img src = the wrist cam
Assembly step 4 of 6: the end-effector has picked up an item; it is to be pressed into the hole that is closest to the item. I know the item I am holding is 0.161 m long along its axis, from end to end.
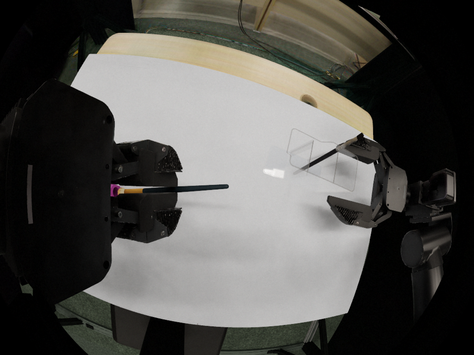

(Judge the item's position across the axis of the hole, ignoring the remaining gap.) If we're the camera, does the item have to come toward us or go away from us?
toward us
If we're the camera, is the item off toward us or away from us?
away from us
